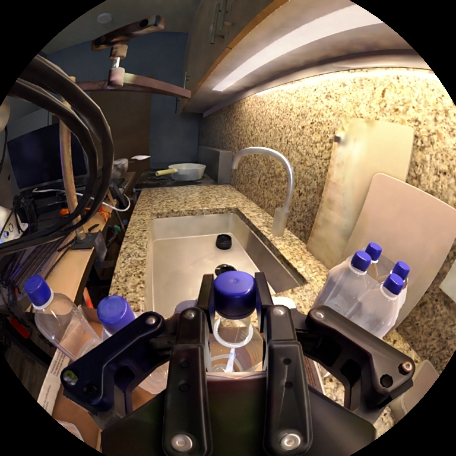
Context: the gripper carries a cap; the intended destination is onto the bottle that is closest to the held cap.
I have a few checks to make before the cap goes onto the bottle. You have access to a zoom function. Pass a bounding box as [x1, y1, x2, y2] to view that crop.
[190, 250, 290, 350]
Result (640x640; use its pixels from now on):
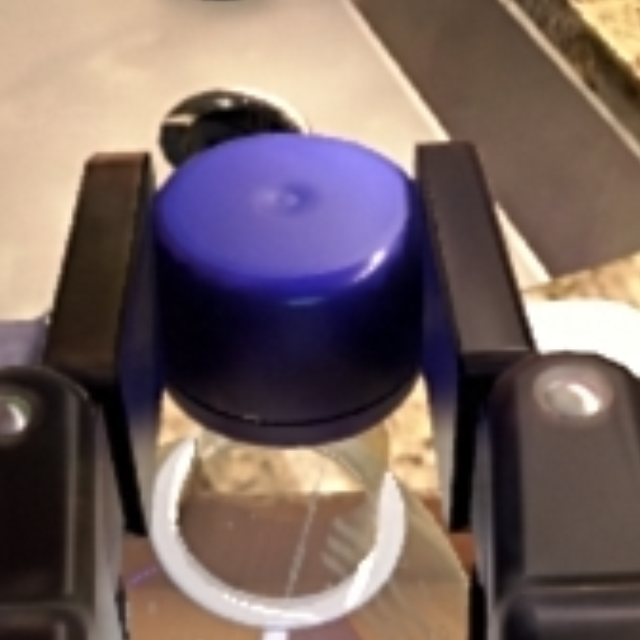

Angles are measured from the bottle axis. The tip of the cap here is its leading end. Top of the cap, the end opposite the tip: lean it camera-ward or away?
Camera-ward

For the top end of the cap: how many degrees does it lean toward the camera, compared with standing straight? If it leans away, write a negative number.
-8°

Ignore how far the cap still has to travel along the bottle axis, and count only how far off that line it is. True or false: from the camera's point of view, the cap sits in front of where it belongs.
False

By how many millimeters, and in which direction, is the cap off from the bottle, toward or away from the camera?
1.5 mm away from the camera

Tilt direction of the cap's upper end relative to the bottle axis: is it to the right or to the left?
Left

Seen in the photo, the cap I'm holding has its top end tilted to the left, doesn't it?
Yes

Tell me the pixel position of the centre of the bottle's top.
[294, 439]

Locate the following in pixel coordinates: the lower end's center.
[290, 355]

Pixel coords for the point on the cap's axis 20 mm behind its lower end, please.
[287, 213]

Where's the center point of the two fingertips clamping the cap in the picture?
[288, 215]

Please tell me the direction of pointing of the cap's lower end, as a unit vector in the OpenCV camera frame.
[0.04, 0.95, 0.32]

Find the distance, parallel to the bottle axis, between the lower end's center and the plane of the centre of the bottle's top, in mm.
14.4 mm

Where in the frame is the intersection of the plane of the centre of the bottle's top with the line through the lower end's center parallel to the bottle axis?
[277, 426]

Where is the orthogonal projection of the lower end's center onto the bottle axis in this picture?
[309, 369]
